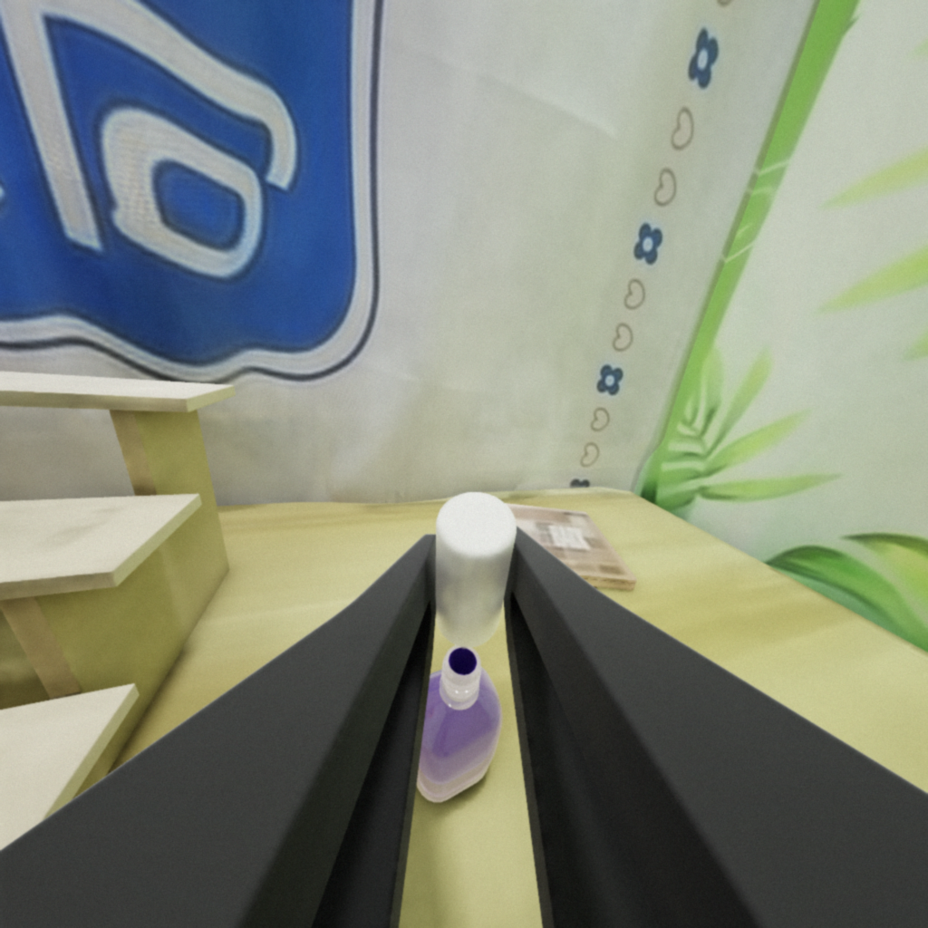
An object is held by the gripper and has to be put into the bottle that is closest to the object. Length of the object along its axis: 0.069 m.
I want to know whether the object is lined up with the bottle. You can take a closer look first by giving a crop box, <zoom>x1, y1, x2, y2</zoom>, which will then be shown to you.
<zoom>380, 550, 540, 710</zoom>
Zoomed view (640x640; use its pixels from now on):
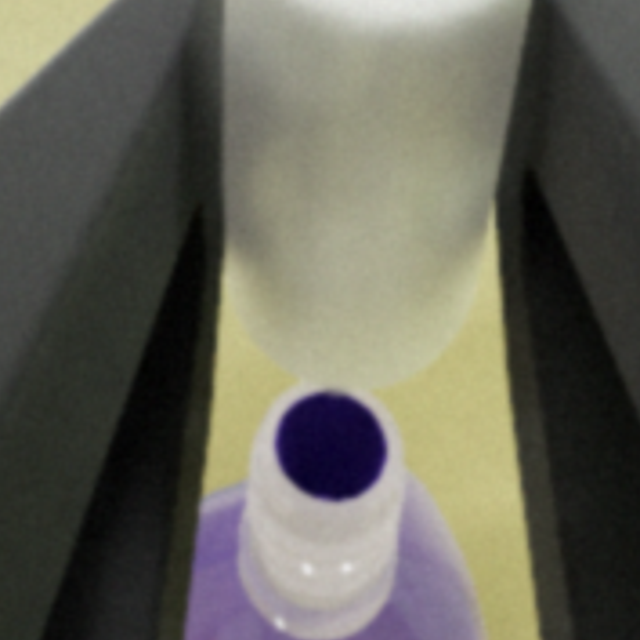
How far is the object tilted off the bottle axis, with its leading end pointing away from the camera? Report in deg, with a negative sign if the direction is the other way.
24
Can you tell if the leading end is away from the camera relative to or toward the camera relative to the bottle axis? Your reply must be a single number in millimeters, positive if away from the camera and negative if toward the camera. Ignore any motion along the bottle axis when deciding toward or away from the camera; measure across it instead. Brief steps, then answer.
Leading end at [338, 374], bottle at [331, 443]
Gap along the axis ≈ 3.6 mm
Pushed straight in, it lands at [334, 406]
Its miss has a component of 36.4 px away from the camera
Scale that way ≈ 11.42 px/mm
Offset = 36.4 / 11.42 = 3.2 mm
Final answer: 3.2
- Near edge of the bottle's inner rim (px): [323, 498]
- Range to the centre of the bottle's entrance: 11.5 cm
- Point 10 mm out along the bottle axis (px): [343, 352]
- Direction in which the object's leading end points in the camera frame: [-0.03, 0.73, 0.68]
